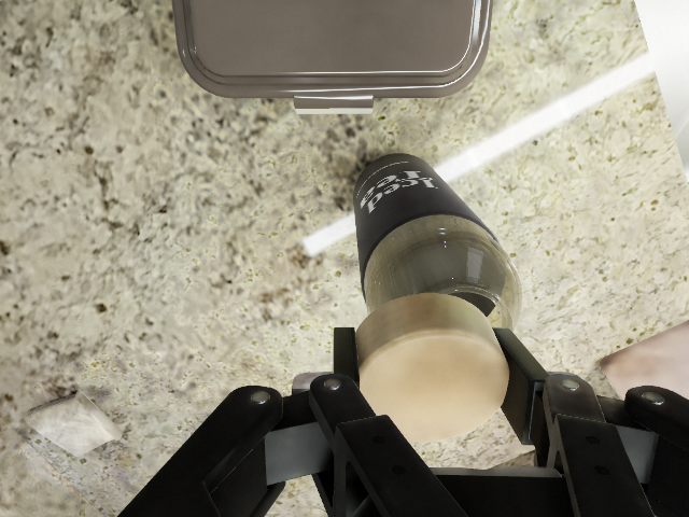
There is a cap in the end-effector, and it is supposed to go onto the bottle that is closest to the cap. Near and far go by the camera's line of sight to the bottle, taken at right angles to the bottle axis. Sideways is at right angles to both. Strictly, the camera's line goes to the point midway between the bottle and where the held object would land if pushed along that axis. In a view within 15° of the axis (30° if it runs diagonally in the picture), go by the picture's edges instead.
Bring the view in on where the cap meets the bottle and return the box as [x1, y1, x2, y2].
[300, 120, 670, 490]
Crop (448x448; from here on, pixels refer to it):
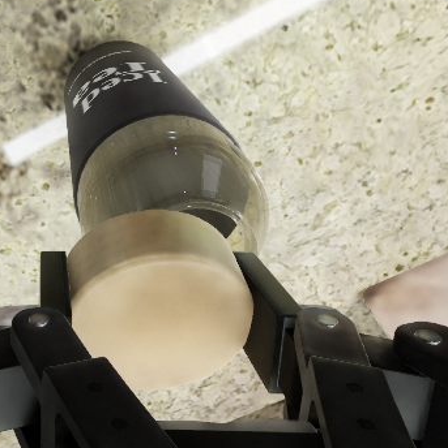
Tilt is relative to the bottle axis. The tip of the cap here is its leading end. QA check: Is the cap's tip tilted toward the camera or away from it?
The tip is tilted 9° toward the camera.
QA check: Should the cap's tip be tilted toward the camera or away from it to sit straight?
The tip should be tilted 9° away from the camera.
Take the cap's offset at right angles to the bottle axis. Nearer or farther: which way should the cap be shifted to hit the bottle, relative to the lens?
Farther
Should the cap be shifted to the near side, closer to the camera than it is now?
No
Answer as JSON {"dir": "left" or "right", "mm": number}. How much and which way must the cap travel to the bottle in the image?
{"dir": "right", "mm": 14}
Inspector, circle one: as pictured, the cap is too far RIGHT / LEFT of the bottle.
Left
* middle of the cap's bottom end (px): (146, 275)
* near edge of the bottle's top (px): (172, 206)
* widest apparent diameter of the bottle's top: 133 px
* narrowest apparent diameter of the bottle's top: 111 px
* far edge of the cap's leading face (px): (169, 331)
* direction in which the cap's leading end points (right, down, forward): [-0.02, -0.52, 0.86]
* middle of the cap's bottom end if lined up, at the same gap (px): (202, 283)
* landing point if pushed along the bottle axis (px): (140, 254)
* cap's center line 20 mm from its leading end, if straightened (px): (158, 317)
